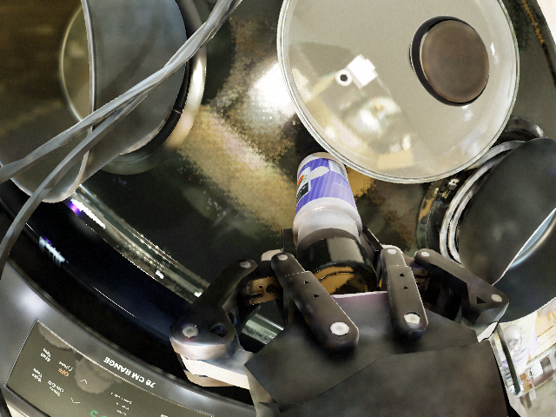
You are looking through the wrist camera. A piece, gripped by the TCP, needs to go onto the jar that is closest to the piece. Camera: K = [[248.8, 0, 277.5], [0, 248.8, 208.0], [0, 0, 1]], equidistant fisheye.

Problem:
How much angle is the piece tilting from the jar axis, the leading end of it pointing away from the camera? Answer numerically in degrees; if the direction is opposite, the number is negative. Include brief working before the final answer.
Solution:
If it were straight, the piece would be seen about 48° from end-on
It's seen about 44° from end-on
Its rear end leans 48 - 44 = 4° towards the camera, so its leading end points away from the camera
Final answer: 4
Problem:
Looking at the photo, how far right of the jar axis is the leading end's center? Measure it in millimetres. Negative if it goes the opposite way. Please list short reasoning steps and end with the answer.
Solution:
Leading end at [332, 267], jar at [329, 253]
Gap along the axis ≈ 5.2 mm
Pushed straight on, it lands at [331, 261]
Its miss has a component of 1.9 px right
Scale that way ≈ 1.69 px/mm
Offset = 1.9 / 1.69 = 1.1 mm
Final answer: 1.1
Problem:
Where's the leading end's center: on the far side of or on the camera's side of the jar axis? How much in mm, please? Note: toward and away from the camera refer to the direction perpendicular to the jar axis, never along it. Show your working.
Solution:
Leading end at [332, 267], jar at [329, 253]
Gap along the axis ≈ 5.2 mm
Pushed straight on, it lands at [331, 261]
Its miss has a component of 7.6 px away from the camera
Scale that way ≈ 1.18 px/mm
Offset = 7.6 / 1.18 = 6.4 mm
Final answer: Far side, 6.4 mm
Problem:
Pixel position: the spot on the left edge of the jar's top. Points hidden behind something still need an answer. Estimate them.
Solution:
[296, 256]
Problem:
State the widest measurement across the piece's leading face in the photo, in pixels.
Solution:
75 px
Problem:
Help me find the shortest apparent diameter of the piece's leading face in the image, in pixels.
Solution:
54 px
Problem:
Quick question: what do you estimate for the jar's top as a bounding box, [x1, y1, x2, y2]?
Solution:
[296, 228, 361, 275]
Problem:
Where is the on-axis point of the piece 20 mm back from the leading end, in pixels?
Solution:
[338, 292]
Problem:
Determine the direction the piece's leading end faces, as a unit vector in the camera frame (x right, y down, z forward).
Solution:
[0.00, -0.47, 0.88]
